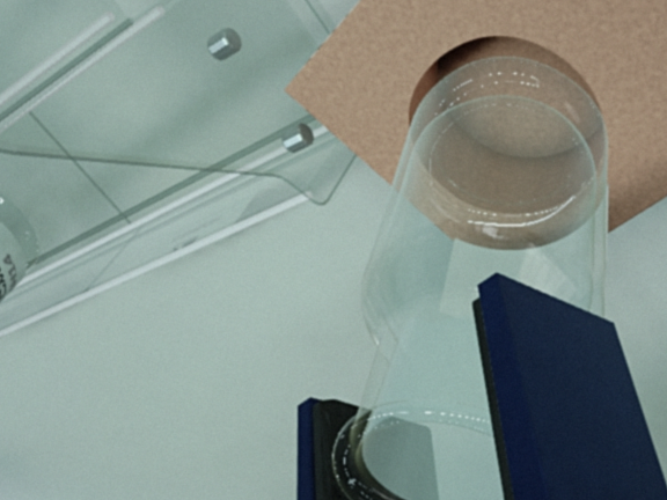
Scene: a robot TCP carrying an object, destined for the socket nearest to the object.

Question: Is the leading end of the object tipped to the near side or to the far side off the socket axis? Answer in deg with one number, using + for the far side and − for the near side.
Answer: -1.3
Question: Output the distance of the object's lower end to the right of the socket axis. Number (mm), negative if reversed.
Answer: 1.8
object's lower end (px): (507, 143)
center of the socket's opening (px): (503, 131)
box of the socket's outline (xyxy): [408, 36, 603, 213]
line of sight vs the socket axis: 31.9°
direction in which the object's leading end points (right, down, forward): [0.20, -0.69, 0.70]
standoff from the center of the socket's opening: 4.4 mm
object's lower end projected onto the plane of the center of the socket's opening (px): (511, 133)
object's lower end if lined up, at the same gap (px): (499, 141)
